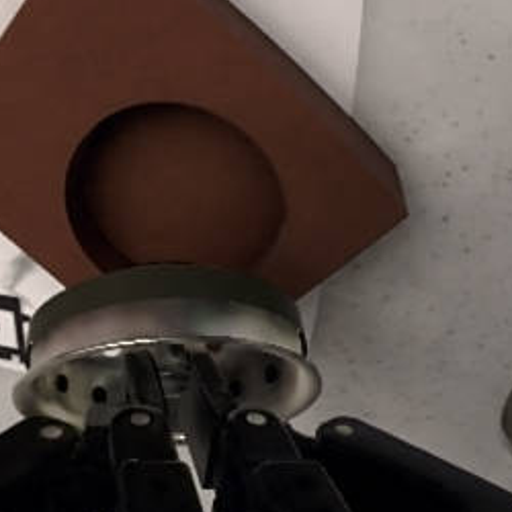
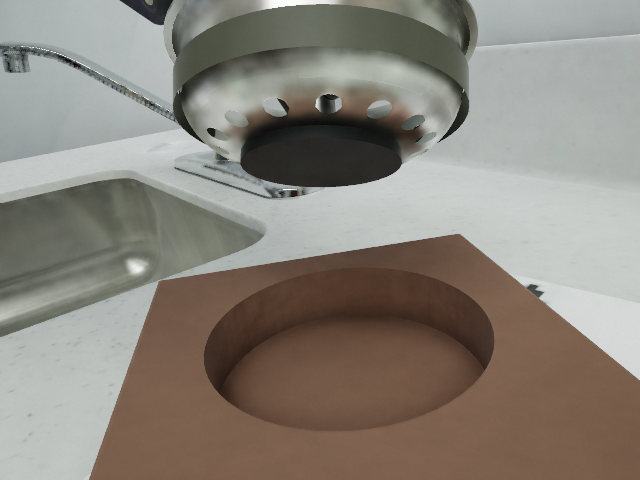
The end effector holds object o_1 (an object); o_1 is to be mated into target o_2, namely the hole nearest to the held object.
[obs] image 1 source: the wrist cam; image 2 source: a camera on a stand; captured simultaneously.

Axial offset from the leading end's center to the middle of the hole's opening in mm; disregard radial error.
43.8 mm
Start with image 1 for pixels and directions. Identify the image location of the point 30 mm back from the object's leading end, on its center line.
(167, 400)
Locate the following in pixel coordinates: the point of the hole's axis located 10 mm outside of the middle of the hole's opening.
(164, 225)
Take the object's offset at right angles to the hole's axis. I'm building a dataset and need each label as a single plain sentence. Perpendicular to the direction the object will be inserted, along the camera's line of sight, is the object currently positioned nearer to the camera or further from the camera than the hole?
It is positioned further from the camera.
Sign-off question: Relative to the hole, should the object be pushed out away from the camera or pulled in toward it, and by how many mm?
In toward the camera, 2.5 mm
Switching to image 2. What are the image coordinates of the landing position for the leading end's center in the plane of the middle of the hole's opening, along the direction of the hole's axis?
(336, 311)
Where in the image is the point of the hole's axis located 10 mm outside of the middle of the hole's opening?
(342, 296)
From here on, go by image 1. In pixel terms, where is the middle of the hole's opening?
(171, 212)
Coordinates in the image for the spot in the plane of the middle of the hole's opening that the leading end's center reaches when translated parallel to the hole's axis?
(193, 229)
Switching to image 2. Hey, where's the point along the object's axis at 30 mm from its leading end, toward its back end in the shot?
(320, 60)
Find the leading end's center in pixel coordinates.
(321, 166)
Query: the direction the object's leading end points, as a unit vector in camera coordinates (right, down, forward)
[0.00, 0.99, -0.15]
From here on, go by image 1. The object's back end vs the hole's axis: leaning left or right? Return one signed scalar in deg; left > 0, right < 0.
-24
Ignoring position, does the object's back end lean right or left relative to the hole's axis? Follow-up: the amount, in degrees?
Right, 24°
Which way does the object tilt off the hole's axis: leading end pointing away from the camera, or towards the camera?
Towards
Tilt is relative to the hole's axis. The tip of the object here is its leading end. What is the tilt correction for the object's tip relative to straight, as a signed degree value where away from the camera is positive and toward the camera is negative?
+20°
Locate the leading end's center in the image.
(163, 300)
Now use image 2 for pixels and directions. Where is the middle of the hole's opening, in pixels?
(345, 328)
